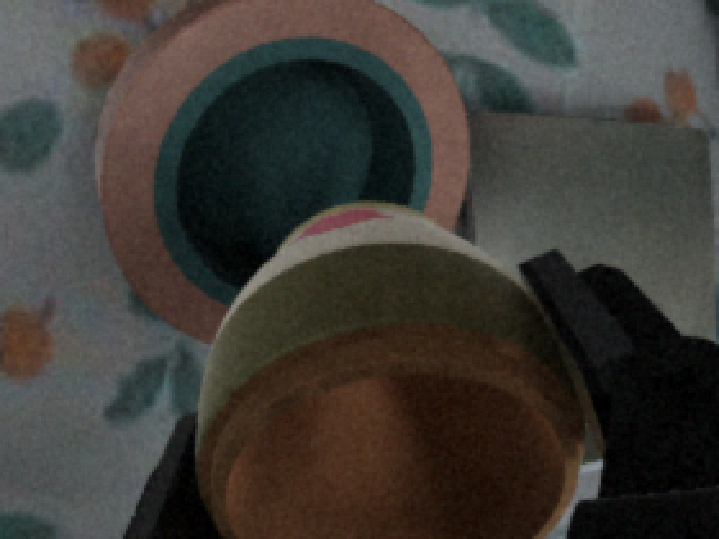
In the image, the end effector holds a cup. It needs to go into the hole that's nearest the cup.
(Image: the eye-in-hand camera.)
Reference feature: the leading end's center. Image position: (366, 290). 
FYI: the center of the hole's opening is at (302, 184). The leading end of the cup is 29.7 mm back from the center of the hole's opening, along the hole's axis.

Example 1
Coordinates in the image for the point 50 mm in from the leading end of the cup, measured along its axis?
(394, 477)
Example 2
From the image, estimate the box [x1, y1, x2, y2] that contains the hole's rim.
[177, 59, 415, 297]
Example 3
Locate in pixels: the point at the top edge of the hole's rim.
(298, 59)
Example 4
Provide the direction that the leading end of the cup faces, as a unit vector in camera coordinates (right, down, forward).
[-0.07, -0.65, 0.75]
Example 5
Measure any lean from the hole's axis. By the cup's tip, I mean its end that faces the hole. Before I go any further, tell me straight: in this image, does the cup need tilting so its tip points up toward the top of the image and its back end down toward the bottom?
No
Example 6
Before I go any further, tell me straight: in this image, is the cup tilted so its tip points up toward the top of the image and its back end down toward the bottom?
Yes
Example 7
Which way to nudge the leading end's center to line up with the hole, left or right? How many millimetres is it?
left, 2.5 mm
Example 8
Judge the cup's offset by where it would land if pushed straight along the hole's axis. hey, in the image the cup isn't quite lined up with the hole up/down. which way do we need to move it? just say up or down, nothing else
up
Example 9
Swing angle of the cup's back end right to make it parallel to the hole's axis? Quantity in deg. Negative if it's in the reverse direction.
20
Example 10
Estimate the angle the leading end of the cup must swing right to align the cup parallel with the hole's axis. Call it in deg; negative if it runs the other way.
-20
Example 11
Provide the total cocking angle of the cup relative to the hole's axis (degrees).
20°
